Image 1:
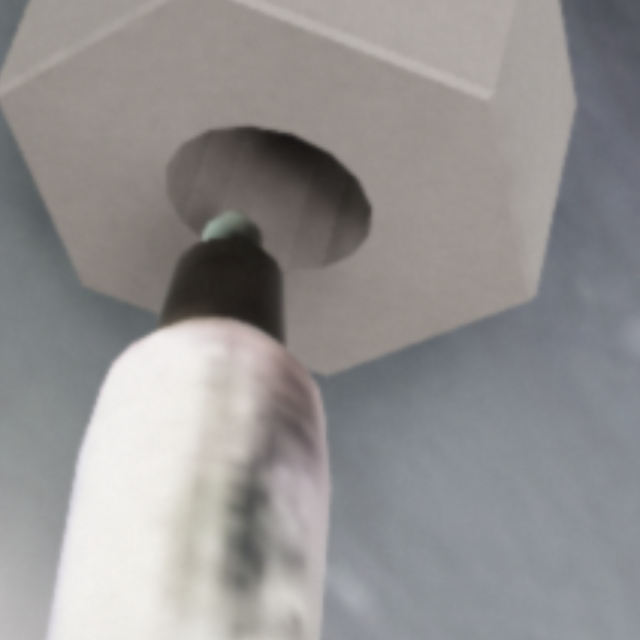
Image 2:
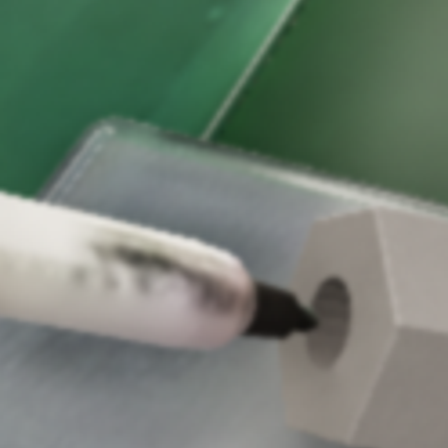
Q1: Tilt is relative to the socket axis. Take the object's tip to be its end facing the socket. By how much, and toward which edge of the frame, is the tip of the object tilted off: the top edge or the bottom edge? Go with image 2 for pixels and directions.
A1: 1.9° toward the bottom edge

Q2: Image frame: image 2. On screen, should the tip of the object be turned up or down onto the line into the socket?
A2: up

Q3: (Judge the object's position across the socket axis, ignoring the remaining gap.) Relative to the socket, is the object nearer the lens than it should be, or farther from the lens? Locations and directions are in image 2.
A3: Farther

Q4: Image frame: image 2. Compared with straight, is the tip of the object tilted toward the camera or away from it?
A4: The tip is tilted 13.4° away from the camera.

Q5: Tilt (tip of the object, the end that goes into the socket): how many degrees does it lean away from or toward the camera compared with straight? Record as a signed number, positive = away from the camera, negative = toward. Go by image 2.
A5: 13.4°
